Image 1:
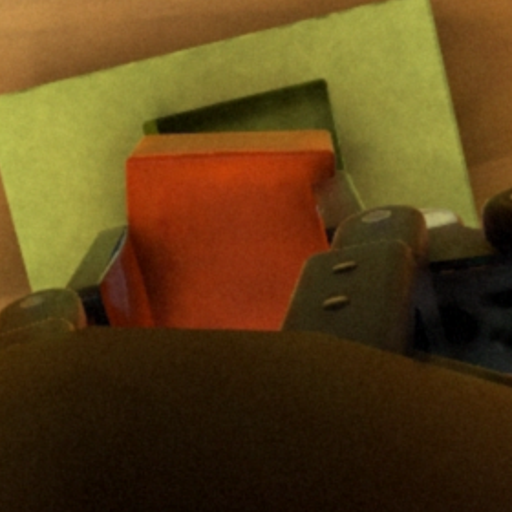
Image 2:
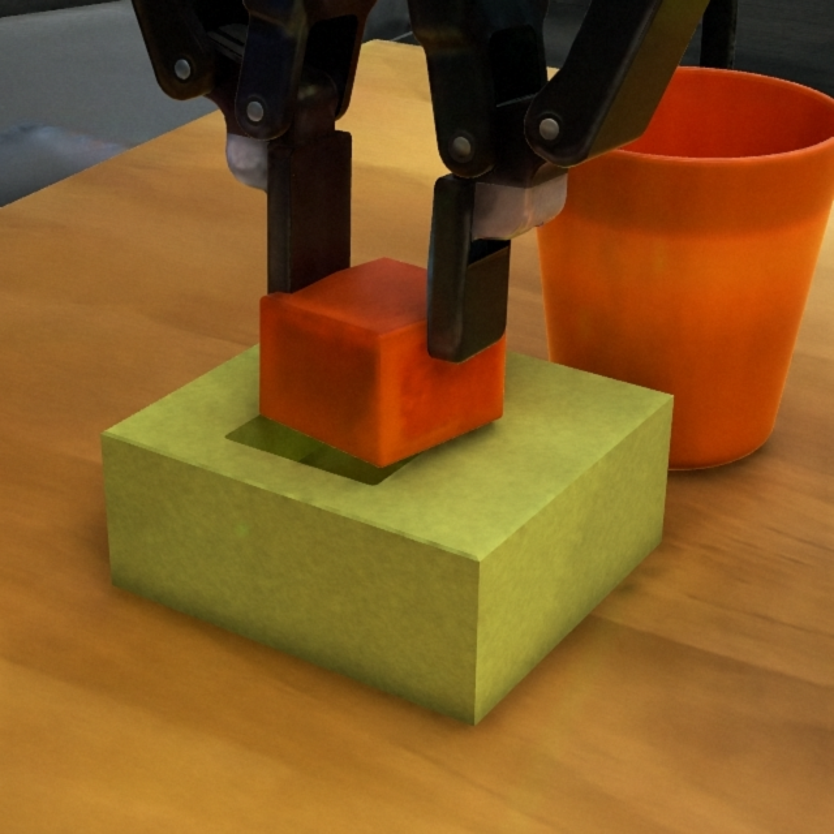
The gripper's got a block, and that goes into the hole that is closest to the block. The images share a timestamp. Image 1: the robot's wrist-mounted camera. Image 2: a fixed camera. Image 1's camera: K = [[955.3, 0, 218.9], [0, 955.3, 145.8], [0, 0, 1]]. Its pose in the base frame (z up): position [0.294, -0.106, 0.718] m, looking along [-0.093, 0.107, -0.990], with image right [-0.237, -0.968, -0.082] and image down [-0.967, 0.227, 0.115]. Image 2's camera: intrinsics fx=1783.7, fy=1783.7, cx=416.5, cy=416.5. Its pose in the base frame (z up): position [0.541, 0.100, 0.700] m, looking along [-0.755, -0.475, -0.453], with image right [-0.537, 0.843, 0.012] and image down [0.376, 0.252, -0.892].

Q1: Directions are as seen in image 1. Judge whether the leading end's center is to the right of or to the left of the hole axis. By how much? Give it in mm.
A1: 3.2 mm left

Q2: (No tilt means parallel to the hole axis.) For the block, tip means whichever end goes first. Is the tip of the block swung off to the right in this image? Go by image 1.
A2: No.

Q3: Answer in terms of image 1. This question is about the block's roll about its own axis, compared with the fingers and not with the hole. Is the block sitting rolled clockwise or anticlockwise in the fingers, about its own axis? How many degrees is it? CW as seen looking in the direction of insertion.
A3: 13° clockwise

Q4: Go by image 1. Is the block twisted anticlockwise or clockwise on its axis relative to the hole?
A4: clockwise

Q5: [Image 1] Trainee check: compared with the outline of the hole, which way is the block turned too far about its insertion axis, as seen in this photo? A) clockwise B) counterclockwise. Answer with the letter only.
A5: A

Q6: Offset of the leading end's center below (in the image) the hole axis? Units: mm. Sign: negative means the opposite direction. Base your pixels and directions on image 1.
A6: +6.1

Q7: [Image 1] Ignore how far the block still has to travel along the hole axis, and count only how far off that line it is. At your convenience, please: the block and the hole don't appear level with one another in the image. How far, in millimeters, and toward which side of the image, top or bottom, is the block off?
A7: Toward the bottom, 6.1 mm

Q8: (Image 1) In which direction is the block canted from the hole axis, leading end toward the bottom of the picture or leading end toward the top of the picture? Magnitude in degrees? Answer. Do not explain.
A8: 2° up

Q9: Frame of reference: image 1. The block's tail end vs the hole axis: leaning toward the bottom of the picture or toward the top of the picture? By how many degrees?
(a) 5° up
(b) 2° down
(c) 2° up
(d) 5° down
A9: b
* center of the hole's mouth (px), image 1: [254, 190]
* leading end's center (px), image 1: [237, 221]
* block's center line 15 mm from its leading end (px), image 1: [235, 239]
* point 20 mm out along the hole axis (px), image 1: [248, 208]
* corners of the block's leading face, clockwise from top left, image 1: [141, 133], [330, 129], [332, 307], [148, 310]
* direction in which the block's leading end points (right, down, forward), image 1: [0.05, -0.15, 0.99]
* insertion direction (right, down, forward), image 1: [0.08, -0.12, 0.99]
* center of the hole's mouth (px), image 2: [349, 426]
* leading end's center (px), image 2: [380, 416]
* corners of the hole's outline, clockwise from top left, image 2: [222, 437], [326, 372], [472, 415], [375, 487]
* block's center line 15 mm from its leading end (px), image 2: [381, 351]
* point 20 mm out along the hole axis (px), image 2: [348, 339]
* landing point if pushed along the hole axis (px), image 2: [380, 422]
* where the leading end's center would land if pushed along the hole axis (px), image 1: [238, 220]

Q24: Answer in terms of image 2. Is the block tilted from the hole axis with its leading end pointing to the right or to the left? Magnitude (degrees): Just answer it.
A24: 0°
